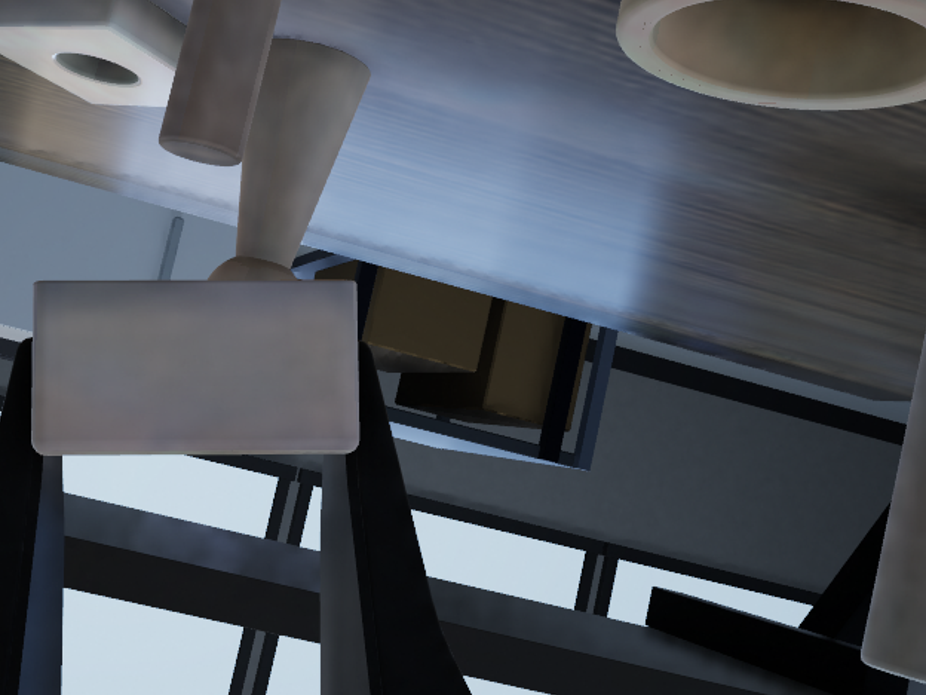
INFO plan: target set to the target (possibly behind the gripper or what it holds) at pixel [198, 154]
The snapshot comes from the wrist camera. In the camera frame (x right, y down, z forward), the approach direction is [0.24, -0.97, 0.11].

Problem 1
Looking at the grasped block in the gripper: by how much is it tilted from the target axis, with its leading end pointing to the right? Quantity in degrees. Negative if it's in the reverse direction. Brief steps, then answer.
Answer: Leading end at (193, 295)
10 mm back along its center line: (194, 393)
If it were straight, that would be at (170, 390)
The difference has a component of 23.7 px to the right
At about 9.85 px/mm, that's 23.7 / 9.85 = 2.4 mm
Its rear end leans asin(2.4 / 10) = 14° that way, so its leading end points to the left
Answer: -14
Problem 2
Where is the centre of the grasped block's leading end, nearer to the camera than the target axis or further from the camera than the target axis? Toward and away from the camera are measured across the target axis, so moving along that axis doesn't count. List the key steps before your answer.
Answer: Leading end at (193, 295), target at (198, 154)
Gap along the axis ≈ 13.4 mm
Pushed straight on, it lands at (224, 170)
Its miss has a component of 9.3 px further from the camera
Scale that way ≈ 2.14 px/mm
Offset = 9.3 / 2.14 = 4.3 mm
Answer: further
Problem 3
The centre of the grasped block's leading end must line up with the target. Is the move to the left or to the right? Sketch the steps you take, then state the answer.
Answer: Leading end at (193, 295), target at (198, 154)
Gap along the axis ≈ 13.4 mm
Pushed straight on, it lands at (224, 170)
Its miss has a component of 28.4 px to the right
Scale that way ≈ 9.83 px/mm
Offset = 28.4 / 9.83 = 2.9 mm
Answer: left
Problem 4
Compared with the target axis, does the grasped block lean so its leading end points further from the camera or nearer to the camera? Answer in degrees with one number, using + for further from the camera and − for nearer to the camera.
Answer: 0
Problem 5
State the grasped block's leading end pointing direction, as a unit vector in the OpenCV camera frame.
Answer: [-0.01, -1.00, 0.10]
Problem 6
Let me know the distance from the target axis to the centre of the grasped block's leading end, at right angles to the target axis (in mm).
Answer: 5.2 mm
